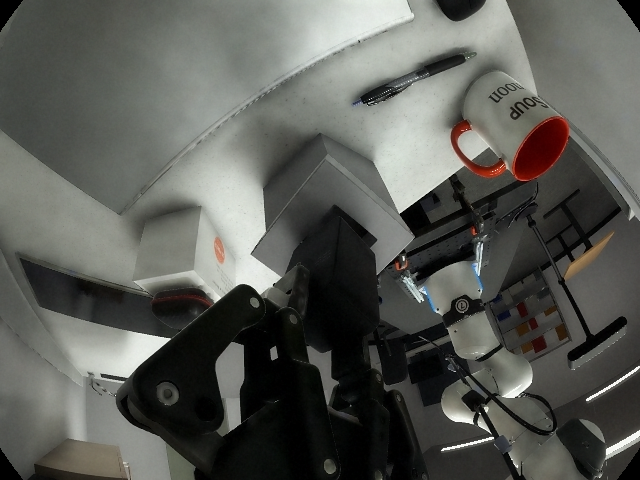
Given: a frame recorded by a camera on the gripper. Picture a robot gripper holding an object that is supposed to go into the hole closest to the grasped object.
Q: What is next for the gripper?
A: Tilt the object's back end 3° to the right and 9° toward the viewer, pivoting on its leading end. Twist it 9° anticlockwise, as seen from its back end. Then slide it straight in.
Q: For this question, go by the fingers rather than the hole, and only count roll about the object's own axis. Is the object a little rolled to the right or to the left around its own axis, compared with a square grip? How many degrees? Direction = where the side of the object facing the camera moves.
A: 1° right
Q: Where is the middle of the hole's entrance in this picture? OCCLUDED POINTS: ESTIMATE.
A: [334, 246]
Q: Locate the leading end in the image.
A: [334, 248]
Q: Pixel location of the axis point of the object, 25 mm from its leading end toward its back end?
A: [331, 269]
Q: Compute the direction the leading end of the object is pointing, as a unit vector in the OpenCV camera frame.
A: [0.12, -0.52, 0.84]
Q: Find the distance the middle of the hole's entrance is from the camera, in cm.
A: 20.3 cm
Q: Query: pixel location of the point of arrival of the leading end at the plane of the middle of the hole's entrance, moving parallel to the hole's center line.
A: [334, 246]
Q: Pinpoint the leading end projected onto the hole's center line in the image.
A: [334, 248]
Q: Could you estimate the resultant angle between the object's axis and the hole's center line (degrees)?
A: 10
